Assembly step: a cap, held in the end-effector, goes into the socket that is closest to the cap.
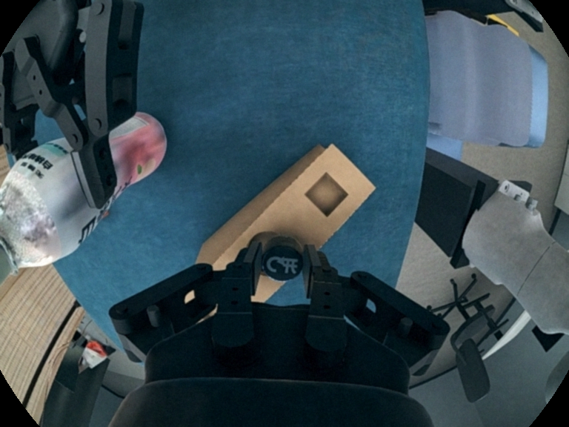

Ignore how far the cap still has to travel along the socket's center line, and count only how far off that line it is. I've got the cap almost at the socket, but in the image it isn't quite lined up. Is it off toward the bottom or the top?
top

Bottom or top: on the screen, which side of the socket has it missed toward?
top

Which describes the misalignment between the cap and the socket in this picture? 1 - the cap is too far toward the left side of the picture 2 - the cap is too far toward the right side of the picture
2

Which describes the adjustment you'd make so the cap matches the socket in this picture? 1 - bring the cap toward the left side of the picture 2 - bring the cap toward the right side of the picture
1

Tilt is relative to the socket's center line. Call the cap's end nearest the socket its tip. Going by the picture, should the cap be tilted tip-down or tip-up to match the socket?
tip-down

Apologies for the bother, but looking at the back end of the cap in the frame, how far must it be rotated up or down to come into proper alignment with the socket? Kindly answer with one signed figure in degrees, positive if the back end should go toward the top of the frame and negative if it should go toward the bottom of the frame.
+17°

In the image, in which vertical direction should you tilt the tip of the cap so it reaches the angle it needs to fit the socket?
Down
